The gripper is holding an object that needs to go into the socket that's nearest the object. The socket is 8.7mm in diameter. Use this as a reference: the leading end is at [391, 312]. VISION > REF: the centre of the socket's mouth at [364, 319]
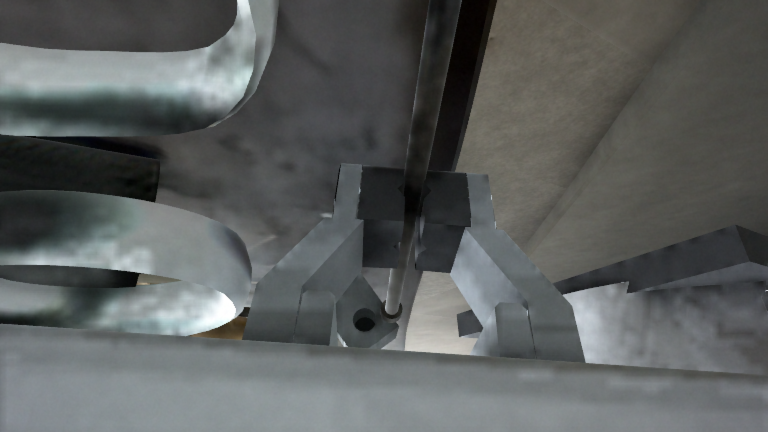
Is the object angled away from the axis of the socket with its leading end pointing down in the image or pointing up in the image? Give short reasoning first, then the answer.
Leading end at [391, 312]
50 mm back along its center line: [402, 246]
If it were straight, that would be at [398, 271]
The difference has a component of 25.1 px up in the image
At about 3.49 px/mm, that's 25.1 / 3.49 = 7.2 mm
Its tail end leans asin(7.2 / 50) = 8° that way, so its leading end points down in the image
Final answer: Down
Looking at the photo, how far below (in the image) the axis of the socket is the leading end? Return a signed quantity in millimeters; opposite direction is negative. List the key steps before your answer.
Leading end at [391, 312], socket at [364, 319]
Gap along the axis ≈ 3.4 mm
Pushed straight in, it lands at [390, 314]
Its miss has a component of 5.2 px up in the image
Scale that way ≈ 2.68 px/mm
Offset = 5.2 / 2.68 = 1.9 mm
Final answer: -1.9
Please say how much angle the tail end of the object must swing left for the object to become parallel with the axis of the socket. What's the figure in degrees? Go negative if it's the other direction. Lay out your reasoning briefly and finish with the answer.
Leading end at [391, 312]
50 mm back along its center line: [402, 246]
If it were straight, that would be at [398, 271]
The difference has a component of 4.4 px right
At about 3.68 px/mm, that's 4.4 / 3.68 = 1.2 mm
Its tail end leans asin(1.2 / 50) = 1° that way, so its leading end points left
Final answer: 1
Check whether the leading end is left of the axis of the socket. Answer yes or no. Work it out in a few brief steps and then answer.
Leading end at [391, 312], socket at [364, 319]
Gap along the axis ≈ 3.4 mm
Pushed straight in, it lands at [390, 314]
Its miss has a component of 26.1 px right
Scale that way ≈ 2.67 px/mm
Offset = 26.1 / 2.67 = 9.8 mm
Final answer: No
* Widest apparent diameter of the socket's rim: 24 px
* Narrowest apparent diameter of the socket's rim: 23 px
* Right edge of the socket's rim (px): [376, 319]
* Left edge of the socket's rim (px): [352, 319]
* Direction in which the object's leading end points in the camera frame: [-0.05, 0.54, 0.84]
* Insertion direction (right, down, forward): [-0.03, 0.42, 0.91]
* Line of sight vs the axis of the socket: 12°
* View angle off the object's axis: 21°
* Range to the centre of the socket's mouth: 17.3 cm
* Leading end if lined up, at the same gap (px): [364, 317]
